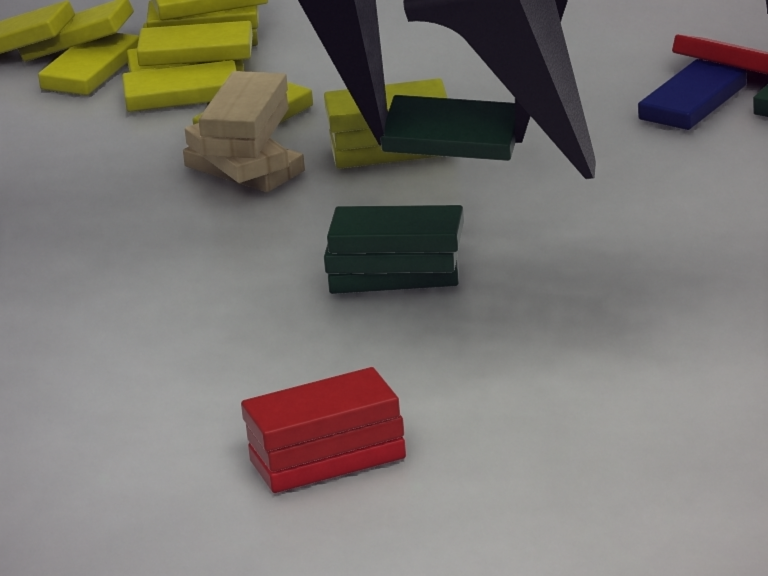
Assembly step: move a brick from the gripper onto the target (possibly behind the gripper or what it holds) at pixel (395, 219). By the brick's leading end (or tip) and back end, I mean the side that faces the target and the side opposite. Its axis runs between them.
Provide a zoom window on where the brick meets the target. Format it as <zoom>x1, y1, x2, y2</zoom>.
<zoom>270, 0, 720, 450</zoom>
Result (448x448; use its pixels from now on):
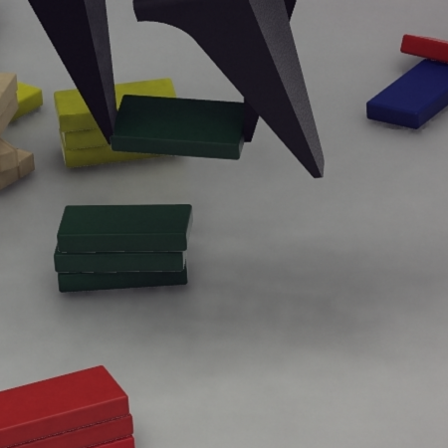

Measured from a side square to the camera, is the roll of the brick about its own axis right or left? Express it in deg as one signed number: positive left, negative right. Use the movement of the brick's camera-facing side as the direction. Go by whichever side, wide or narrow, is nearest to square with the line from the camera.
15.9

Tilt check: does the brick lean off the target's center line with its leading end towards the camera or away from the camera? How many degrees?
15.7 degrees away

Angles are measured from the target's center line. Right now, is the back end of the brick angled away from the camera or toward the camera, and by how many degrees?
Toward the camera, 15.7 degrees

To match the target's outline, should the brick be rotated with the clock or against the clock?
against

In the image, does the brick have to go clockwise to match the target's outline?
No.

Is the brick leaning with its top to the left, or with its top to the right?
Top to the left

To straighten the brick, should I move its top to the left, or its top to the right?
Top to the right

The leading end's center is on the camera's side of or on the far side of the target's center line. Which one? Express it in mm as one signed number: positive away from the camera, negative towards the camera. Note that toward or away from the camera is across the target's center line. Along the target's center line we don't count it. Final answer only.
4

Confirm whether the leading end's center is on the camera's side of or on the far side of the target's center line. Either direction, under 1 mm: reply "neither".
far side

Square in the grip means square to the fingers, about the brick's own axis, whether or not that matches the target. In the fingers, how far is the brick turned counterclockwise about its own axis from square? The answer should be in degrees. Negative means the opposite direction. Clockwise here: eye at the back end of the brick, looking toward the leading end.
-7.5

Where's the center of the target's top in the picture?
[124, 218]

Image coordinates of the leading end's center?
[181, 135]

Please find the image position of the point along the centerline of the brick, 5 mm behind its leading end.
[180, 123]

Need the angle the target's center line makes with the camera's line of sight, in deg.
63.0

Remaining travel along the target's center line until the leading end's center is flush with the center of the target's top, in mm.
26 mm

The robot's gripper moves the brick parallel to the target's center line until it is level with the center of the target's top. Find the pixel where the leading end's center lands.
[186, 207]
